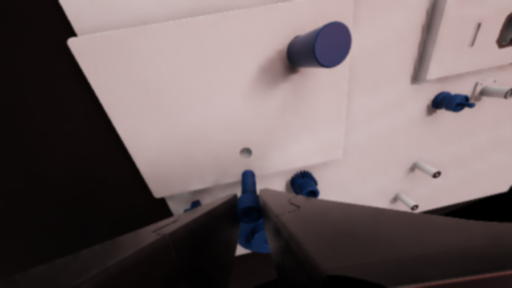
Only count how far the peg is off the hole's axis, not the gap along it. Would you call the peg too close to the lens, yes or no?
No

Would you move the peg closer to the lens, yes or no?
Yes

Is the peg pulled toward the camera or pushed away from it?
pushed

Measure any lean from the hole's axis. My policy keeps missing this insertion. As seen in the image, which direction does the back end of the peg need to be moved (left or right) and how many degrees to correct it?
Right, 4.1 degrees

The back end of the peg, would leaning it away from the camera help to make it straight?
No

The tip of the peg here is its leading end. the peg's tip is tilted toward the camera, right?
yes

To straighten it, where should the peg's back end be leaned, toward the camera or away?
It should be leaned toward the camera.
